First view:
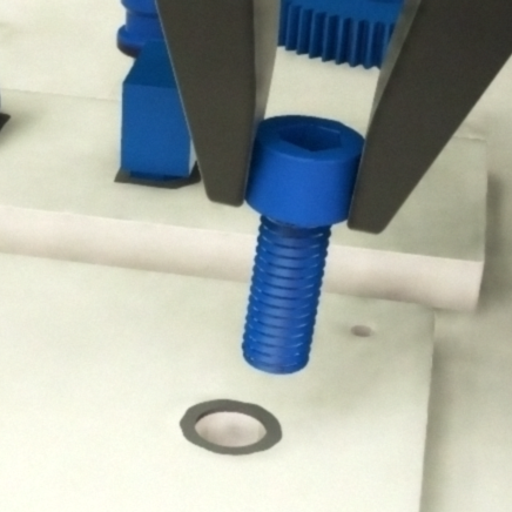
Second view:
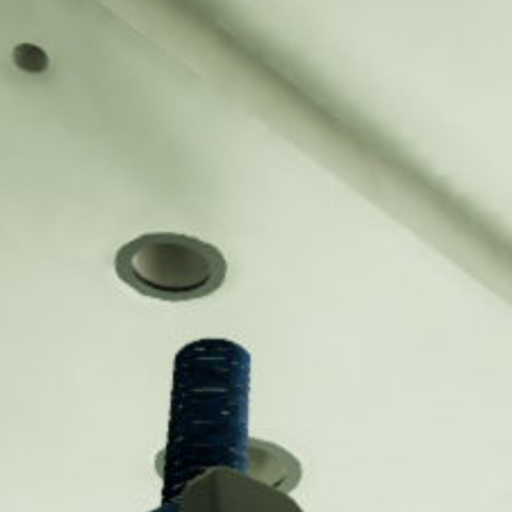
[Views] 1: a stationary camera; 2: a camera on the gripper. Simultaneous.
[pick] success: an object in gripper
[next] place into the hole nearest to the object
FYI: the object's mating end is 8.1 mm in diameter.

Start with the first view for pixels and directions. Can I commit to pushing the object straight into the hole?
No. Tilt the object's rear end 3° to the left, pivoting on its leading end. Shift the object 4.6 mm to the left and 3.8 mm away from the viewer. Then slide it straight in.
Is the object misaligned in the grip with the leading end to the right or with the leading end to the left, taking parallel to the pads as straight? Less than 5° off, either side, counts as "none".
none
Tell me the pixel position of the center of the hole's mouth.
(230, 426)
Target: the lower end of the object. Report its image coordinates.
(274, 356)
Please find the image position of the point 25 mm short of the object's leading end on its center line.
(305, 161)
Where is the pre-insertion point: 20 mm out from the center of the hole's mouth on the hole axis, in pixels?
(241, 286)
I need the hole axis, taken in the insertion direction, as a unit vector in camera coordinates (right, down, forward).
[-0.04, 0.83, 0.56]
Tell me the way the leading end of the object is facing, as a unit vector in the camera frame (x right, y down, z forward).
[-0.09, 0.82, 0.56]
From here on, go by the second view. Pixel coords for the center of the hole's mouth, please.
(171, 268)
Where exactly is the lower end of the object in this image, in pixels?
(212, 358)
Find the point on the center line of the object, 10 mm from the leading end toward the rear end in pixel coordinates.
(207, 439)
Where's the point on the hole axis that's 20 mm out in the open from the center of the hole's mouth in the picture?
(150, 420)
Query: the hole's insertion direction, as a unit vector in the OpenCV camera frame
[0.03, -0.78, 0.63]
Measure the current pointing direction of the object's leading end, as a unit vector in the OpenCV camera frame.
[0.00, -0.75, 0.66]
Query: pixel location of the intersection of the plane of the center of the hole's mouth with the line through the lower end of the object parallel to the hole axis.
(221, 263)
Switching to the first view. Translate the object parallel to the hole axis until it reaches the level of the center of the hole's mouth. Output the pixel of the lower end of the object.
(266, 446)
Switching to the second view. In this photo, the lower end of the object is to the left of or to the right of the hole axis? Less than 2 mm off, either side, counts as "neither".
right
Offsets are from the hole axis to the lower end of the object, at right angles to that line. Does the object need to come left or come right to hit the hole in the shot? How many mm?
Left, 5.7 mm
